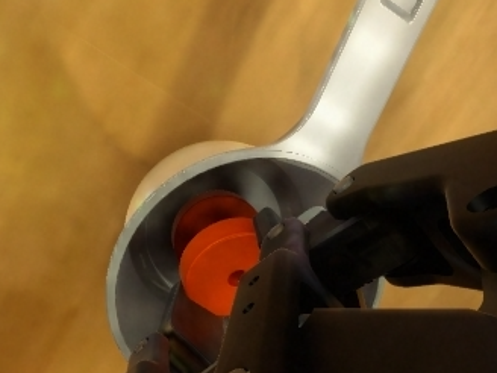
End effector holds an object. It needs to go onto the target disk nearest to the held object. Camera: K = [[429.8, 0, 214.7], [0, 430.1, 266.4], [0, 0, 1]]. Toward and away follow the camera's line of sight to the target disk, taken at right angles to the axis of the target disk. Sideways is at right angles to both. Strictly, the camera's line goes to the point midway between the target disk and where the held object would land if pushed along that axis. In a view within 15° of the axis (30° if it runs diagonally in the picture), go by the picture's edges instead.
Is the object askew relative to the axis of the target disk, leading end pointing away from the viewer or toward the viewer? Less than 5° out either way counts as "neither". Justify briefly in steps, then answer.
If it were straight, the object would be seen about 27° from end-on
It's seen about 43° from end-on
Its tail end leans 43 - 27 = 16° away from the viewer, so its leading end points toward the viewer
Answer: toward

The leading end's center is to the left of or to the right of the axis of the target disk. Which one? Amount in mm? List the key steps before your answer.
Leading end at (229, 260), target disk at (220, 241)
Gap along the axis ≈ 18.2 mm
Pushed straight on, it lands at (218, 242)
Its miss has a component of 1.9 px to the left
Scale that way ≈ 2.53 px/mm
Offset = 1.9 / 2.53 = 0.8 mm
Answer: left, 0.8 mm
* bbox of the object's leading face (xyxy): [179, 216, 277, 298]
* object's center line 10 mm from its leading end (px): (238, 278)
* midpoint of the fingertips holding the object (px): (237, 268)
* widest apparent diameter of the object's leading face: 103 px
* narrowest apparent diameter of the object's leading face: 76 px
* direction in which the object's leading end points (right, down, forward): [-0.28, -0.62, 0.73]
